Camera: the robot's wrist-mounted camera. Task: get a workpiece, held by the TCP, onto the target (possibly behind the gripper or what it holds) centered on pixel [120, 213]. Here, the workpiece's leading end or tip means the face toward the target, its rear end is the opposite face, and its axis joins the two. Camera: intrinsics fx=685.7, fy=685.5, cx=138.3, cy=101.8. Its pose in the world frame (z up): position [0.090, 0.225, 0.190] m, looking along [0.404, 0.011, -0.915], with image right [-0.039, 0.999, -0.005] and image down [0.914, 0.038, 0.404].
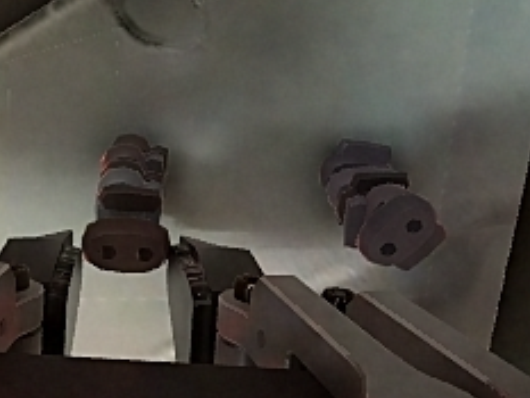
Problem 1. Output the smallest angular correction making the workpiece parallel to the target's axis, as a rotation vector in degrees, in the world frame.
[1, -2, 0]
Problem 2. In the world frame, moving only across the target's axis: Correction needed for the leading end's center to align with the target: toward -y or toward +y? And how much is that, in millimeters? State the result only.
1.9 mm -y
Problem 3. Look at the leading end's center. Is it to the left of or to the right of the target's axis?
right
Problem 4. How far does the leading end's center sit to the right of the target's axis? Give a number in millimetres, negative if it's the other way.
1.9
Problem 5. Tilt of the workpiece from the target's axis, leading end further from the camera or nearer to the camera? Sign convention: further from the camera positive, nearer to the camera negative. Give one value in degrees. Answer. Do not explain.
-2
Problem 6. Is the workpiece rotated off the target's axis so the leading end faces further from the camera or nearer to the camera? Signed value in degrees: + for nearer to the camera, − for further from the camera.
2
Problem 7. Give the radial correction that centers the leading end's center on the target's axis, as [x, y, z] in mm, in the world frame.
[-0.3, -1.9, 0.0]
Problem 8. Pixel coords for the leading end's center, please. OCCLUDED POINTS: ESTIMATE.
(126, 235)
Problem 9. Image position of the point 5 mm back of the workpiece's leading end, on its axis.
(126, 248)
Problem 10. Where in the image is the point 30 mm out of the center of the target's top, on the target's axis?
(115, 287)
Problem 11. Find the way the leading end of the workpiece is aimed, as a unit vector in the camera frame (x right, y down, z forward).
[-0.01, -0.44, 0.90]
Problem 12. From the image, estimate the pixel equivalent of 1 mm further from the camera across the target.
3.2
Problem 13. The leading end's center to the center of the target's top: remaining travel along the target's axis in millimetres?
9.6 mm
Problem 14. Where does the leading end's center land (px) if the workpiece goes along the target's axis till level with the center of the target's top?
(127, 214)
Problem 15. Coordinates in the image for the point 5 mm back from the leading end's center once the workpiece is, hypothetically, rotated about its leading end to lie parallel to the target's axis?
(125, 247)
